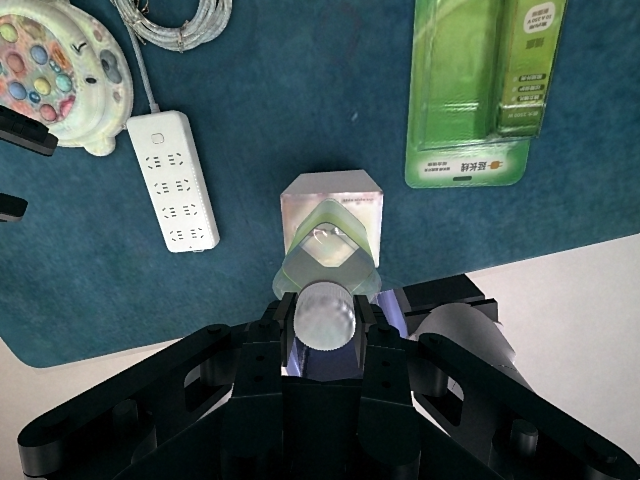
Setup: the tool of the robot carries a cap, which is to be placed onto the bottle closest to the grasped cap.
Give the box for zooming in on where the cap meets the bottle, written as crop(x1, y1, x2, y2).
crop(250, 240, 360, 350)
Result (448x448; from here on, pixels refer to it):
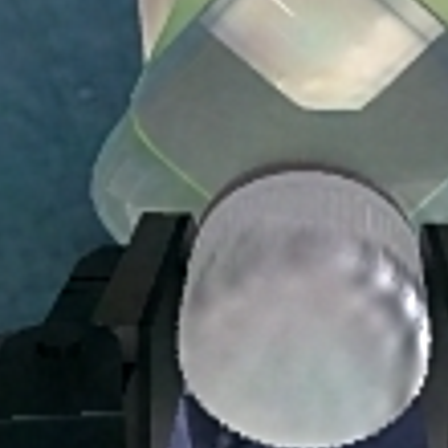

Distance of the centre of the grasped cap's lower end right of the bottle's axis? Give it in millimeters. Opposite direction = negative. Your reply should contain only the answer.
0.4

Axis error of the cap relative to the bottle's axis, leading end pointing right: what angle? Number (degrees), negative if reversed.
-1

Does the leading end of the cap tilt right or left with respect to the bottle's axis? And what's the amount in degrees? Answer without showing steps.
Left, 1°
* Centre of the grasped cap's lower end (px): x=306, y=271
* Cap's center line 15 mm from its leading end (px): x=303, y=341
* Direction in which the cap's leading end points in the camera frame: [0.04, -0.36, 0.93]
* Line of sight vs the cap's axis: 35°
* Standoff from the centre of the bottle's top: 2.8 mm
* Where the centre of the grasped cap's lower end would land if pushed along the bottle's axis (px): x=306, y=260
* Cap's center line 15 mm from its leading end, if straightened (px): x=300, y=338
